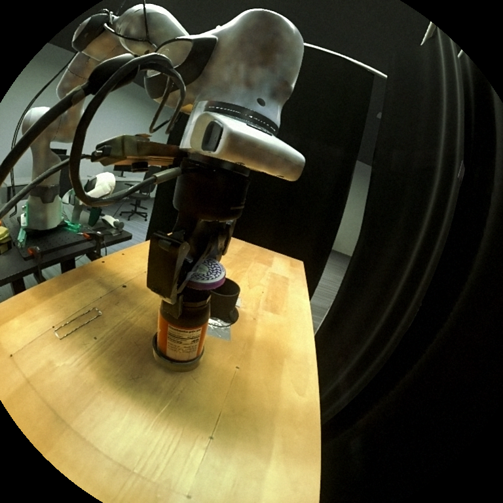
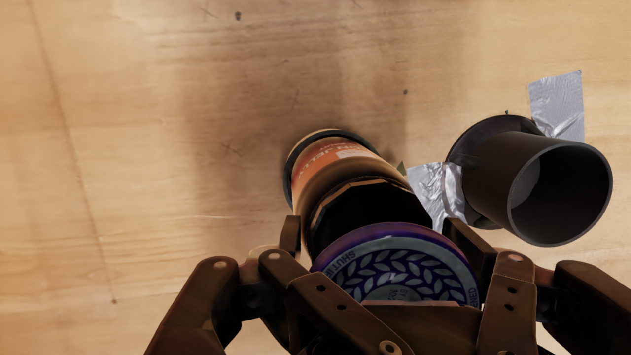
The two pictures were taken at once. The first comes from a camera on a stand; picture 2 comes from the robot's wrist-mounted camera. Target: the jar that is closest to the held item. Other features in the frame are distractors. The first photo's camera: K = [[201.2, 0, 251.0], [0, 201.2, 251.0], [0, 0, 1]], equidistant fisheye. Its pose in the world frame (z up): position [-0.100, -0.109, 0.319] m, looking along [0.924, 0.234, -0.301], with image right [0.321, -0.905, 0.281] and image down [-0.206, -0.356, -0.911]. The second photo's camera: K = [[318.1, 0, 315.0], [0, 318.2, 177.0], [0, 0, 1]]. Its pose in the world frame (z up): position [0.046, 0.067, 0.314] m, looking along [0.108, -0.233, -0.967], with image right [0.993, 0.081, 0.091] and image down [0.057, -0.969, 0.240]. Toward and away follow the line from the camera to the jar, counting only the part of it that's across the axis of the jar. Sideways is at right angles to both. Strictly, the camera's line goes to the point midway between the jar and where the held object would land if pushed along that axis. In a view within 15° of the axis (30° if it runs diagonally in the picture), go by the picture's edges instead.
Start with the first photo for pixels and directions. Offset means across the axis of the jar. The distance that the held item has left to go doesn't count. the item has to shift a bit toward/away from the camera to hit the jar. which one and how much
away, 5.4 mm
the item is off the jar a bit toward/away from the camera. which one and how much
toward, 5.4 mm
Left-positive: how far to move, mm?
8.3 mm
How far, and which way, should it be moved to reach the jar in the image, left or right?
8.3 mm left
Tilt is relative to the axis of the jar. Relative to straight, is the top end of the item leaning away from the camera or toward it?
It leans 6 degrees toward the camera.
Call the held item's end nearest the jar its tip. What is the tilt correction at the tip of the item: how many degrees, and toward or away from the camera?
6° toward the camera
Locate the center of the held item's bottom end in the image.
[198, 272]
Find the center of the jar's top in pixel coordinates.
[188, 288]
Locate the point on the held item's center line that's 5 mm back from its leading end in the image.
[198, 268]
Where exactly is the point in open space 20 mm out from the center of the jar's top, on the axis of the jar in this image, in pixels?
[190, 275]
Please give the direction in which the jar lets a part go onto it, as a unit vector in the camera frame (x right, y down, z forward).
[-0.28, 0.91, 0.30]
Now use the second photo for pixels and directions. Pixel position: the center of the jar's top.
[372, 244]
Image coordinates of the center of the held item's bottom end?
[387, 300]
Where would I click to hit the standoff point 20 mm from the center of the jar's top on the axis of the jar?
[385, 266]
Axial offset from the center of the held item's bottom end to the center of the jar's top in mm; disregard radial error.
28.6 mm
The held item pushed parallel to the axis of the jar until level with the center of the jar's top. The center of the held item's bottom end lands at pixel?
[369, 263]
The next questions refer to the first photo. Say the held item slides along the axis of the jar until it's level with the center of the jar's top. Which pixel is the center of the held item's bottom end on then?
[194, 292]
